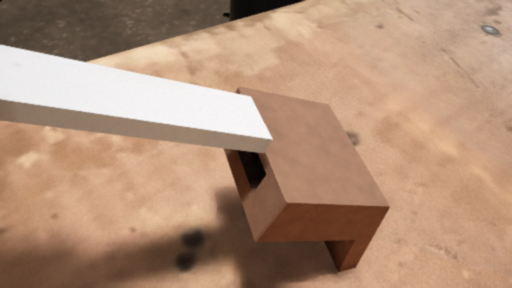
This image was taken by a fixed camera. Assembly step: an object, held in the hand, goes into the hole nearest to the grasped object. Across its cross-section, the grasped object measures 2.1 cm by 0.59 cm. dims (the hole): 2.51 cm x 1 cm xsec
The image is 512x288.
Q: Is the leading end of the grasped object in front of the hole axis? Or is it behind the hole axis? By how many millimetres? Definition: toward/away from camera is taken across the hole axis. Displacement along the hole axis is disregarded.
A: 10 mm in front
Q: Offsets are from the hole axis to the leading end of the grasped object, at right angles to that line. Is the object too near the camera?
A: Yes
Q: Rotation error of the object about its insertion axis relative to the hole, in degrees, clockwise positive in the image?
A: -3
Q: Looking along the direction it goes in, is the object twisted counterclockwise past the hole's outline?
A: Yes.
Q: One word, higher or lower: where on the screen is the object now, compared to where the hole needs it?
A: higher
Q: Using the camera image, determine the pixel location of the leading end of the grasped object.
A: (257, 123)
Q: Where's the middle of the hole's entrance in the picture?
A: (248, 155)
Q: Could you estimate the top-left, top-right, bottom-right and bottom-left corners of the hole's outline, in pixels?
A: (244, 120), (266, 174), (252, 193), (233, 139)
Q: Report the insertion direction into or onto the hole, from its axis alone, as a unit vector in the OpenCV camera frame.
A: [0.85, 0.10, 0.52]
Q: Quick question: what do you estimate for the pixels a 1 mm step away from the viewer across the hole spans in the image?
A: 1.5
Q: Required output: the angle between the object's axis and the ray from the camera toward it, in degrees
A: 58
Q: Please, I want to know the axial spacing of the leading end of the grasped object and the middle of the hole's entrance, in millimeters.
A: 4
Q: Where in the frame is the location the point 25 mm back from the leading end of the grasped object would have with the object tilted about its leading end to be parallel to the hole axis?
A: (184, 112)
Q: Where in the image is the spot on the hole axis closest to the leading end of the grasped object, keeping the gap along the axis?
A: (237, 154)
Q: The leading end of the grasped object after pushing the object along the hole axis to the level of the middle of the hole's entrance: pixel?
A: (268, 125)
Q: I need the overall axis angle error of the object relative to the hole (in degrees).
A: 1
